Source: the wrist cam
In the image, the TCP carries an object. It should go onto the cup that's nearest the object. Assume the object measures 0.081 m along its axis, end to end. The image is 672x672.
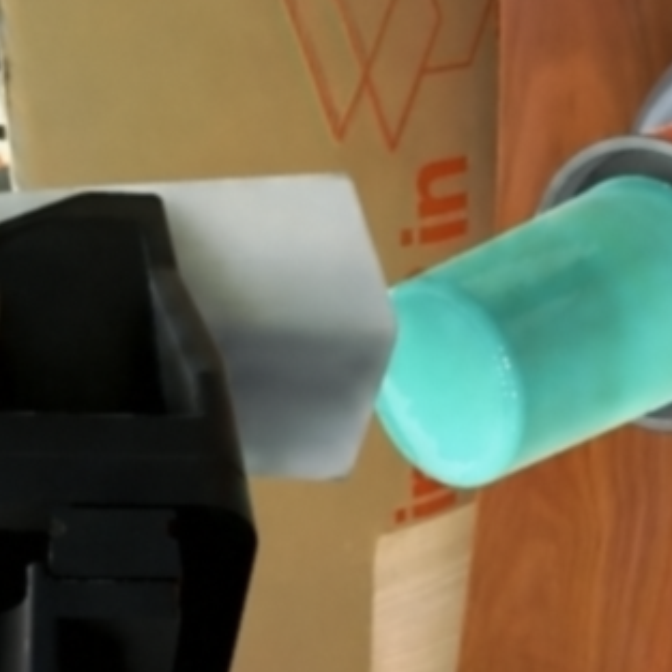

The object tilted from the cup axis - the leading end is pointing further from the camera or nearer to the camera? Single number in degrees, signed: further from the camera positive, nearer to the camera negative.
-20
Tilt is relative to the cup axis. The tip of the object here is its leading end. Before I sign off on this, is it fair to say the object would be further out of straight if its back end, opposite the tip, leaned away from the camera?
Yes
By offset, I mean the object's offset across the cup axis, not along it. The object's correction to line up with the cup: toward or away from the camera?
Away
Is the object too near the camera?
Yes
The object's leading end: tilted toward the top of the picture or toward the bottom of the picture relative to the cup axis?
Down
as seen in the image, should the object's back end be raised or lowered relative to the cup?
it should be lowered.
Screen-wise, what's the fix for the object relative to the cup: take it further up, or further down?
Take it further down on the screen.
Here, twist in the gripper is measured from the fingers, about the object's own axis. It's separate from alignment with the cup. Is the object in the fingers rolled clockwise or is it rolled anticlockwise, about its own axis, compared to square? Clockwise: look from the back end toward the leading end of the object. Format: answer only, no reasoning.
Clockwise
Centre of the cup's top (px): (435, 386)
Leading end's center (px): (350, 327)
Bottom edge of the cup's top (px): (473, 487)
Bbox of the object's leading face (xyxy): [310, 167, 403, 485]
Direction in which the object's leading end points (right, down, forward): [1.00, 0.01, 0.08]
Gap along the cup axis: 21.5 mm
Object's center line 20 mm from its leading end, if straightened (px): (248, 363)
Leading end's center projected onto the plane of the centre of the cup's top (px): (444, 292)
